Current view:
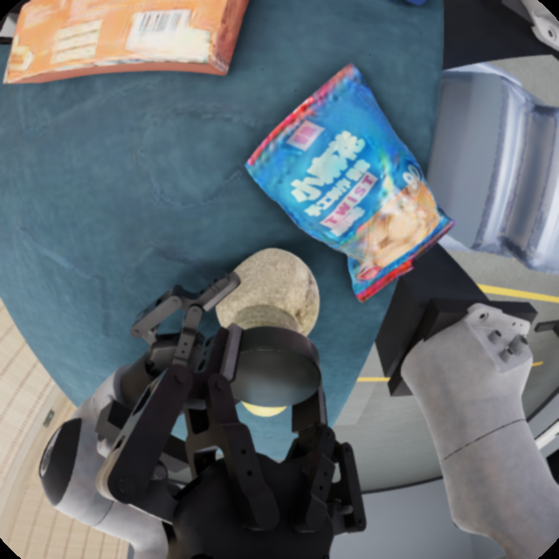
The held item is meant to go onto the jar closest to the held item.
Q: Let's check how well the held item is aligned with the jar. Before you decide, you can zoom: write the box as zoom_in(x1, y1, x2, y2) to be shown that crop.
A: zoom_in(170, 210, 380, 420)
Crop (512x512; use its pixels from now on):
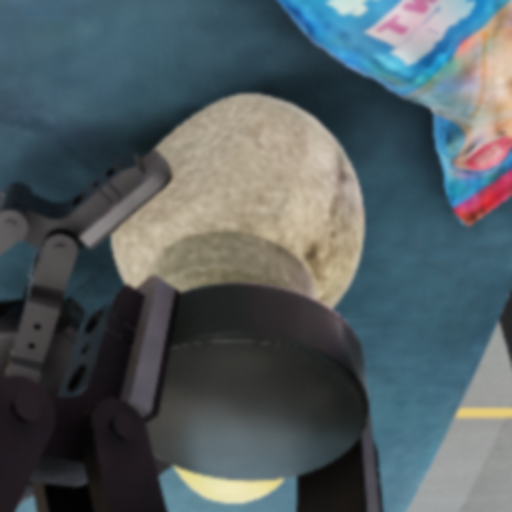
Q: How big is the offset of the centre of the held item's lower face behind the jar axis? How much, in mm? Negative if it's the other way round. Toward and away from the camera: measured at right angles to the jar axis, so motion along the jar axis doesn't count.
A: -16
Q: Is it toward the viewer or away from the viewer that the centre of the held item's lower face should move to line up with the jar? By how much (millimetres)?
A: away, 16 mm
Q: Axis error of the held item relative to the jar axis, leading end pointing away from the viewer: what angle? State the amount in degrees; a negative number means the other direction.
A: 1
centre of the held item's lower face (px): [245, 366]
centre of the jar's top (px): [225, 334]
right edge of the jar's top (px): [316, 343]
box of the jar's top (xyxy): [136, 268, 316, 389]
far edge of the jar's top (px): [220, 388]
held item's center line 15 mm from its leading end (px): [242, 412]
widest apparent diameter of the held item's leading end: 236 px
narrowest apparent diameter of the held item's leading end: 151 px
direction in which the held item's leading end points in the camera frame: [0.03, -0.53, 0.85]
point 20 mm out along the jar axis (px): [218, 386]
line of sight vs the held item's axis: 50°
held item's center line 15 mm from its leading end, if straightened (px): [241, 413]
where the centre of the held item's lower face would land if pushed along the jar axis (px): [251, 300]
